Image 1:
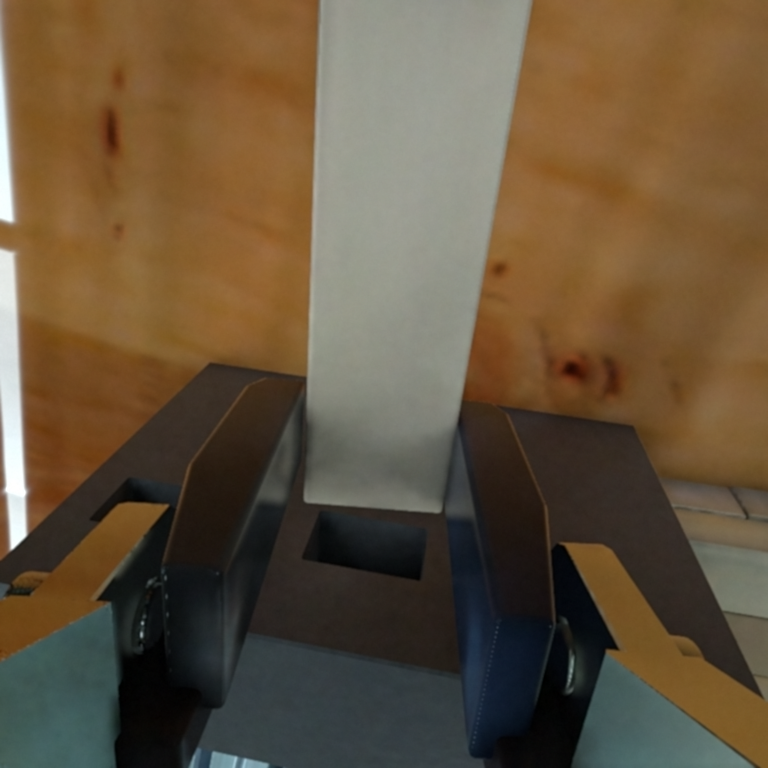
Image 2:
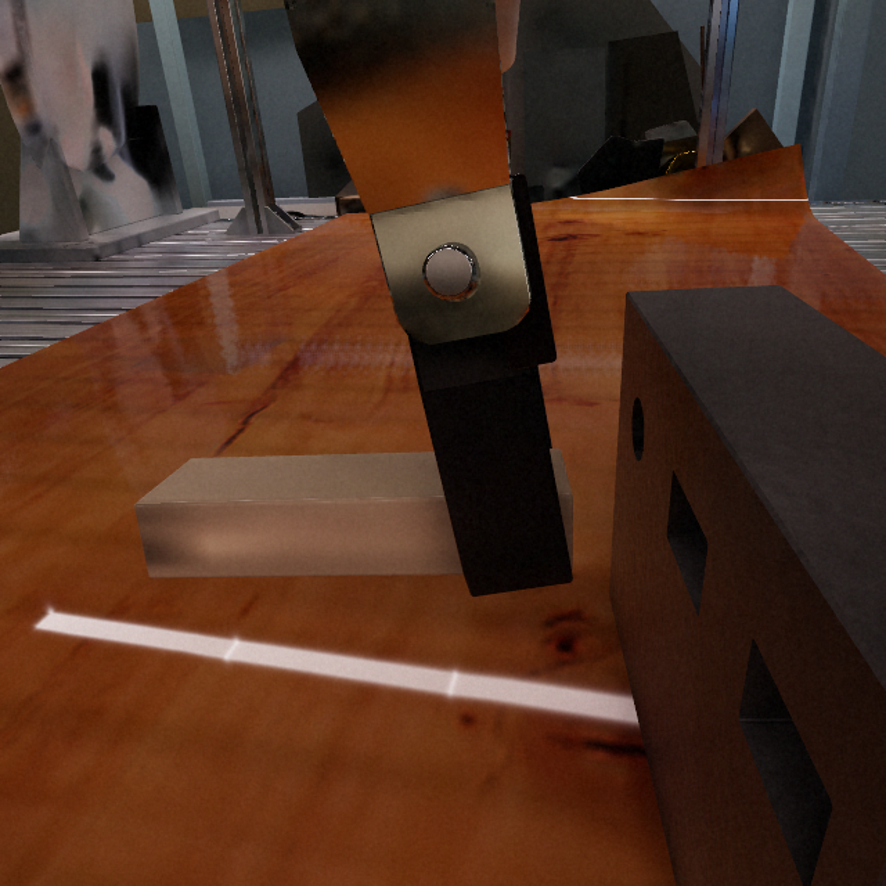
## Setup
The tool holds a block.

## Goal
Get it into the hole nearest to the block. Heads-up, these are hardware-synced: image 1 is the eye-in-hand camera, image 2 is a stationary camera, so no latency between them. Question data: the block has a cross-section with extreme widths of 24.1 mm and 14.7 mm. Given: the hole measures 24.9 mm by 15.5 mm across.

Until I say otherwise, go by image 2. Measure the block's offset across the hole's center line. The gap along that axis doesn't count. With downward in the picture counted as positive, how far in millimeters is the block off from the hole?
-6 mm
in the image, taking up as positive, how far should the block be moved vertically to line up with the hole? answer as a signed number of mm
-6 mm
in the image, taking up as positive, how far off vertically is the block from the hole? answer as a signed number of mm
+6 mm
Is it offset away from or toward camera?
Toward
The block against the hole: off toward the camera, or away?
toward the camera
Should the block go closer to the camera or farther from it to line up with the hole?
Farther
